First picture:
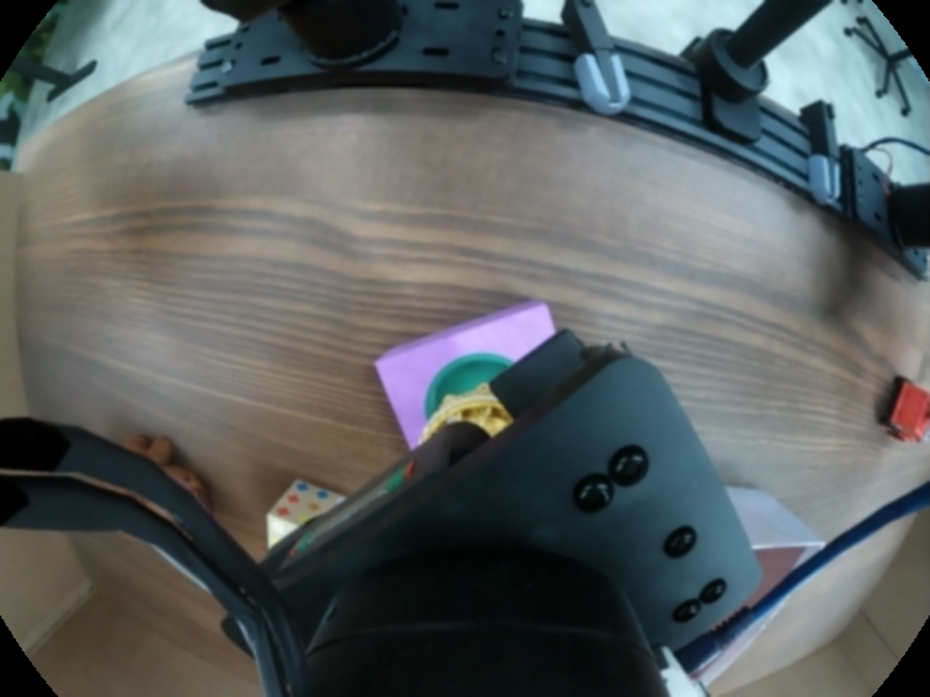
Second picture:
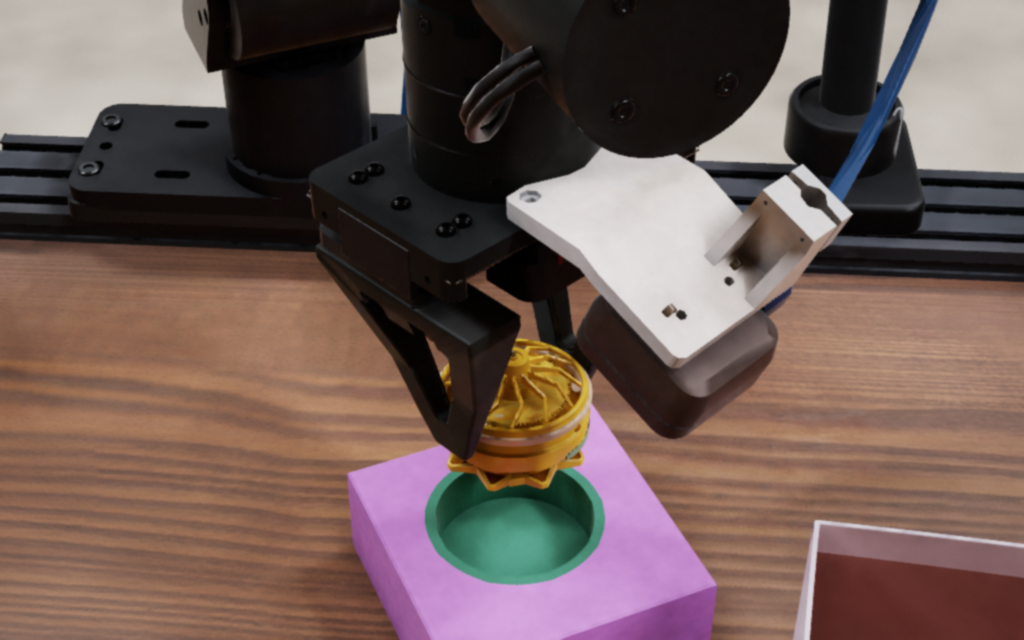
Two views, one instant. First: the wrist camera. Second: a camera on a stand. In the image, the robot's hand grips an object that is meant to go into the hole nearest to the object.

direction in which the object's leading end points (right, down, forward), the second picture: [0.00, 0.80, 0.60]
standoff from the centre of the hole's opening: 36 mm
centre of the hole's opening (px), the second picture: (515, 516)
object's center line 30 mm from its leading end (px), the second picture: (513, 371)
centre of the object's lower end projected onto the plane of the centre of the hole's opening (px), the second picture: (513, 517)
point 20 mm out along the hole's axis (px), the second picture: (515, 475)
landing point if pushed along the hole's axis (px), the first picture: (481, 410)
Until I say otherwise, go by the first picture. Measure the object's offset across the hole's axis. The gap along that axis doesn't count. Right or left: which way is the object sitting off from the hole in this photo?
left
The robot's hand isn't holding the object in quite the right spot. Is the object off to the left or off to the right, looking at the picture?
It's off to the left.
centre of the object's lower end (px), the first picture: (482, 438)
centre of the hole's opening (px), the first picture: (482, 409)
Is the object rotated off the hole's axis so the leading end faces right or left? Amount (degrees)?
0°
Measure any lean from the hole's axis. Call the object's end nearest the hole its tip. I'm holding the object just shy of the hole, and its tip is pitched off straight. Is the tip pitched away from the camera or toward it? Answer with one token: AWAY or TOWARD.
AWAY
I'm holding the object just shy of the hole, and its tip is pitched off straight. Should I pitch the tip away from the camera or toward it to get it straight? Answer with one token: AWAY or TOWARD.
TOWARD
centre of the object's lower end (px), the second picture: (513, 442)
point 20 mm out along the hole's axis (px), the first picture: (483, 423)
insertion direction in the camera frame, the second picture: [0.00, 0.76, 0.65]
